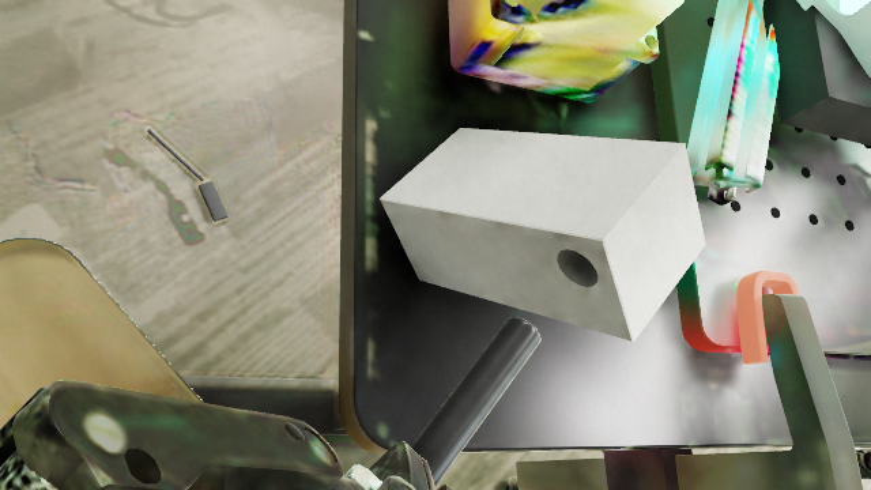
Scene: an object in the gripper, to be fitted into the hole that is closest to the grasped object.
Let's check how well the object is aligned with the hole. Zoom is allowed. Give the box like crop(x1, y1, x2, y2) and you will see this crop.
crop(340, 160, 670, 490)
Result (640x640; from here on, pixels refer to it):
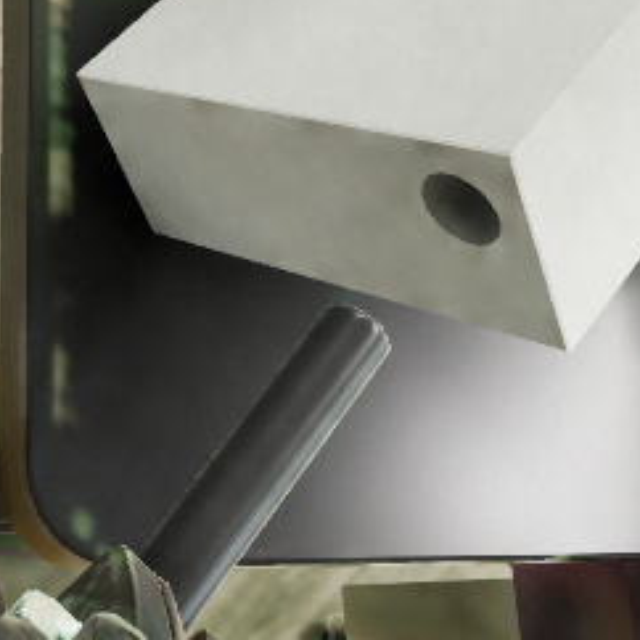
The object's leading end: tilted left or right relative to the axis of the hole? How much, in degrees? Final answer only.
Left, 4 deg
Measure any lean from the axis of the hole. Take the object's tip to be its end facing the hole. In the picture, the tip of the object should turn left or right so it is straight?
right
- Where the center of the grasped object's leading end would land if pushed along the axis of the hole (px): [475, 190]
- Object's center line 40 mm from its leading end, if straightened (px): [179, 537]
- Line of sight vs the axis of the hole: 55 deg
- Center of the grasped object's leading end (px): [362, 323]
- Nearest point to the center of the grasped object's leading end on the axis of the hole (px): [349, 340]
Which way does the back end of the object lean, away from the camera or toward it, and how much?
Away from the camera, 6 degrees.
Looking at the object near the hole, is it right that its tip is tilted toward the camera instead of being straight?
Yes
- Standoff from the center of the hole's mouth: 29 mm
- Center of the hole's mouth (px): [460, 209]
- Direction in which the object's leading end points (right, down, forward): [0.59, -0.70, 0.40]
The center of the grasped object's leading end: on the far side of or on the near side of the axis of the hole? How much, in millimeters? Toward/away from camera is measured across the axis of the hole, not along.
Near side, 6 mm
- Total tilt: 7 deg
